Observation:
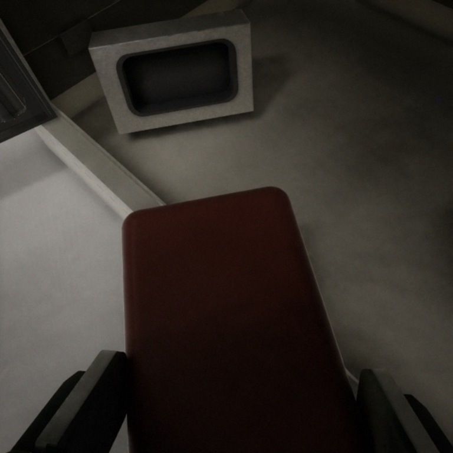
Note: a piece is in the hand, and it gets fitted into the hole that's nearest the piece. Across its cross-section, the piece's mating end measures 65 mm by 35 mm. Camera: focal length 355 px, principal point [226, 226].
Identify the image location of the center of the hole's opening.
[180, 79]
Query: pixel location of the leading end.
[206, 214]
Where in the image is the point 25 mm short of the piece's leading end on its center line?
[216, 269]
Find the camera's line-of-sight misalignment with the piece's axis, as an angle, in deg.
57.5°
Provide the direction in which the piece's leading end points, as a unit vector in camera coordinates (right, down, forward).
[-0.17, -0.85, 0.50]
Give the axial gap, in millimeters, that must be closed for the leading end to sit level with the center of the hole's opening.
117.9 mm
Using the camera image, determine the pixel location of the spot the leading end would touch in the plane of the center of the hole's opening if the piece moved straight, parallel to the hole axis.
[181, 86]
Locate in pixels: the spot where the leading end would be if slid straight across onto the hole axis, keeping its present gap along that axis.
[205, 206]
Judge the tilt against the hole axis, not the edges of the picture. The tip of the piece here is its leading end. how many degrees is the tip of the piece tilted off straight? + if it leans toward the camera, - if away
+12.8°
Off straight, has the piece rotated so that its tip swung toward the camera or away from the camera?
Toward the camera
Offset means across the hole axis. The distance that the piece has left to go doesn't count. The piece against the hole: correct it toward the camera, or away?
toward the camera
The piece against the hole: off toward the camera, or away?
away
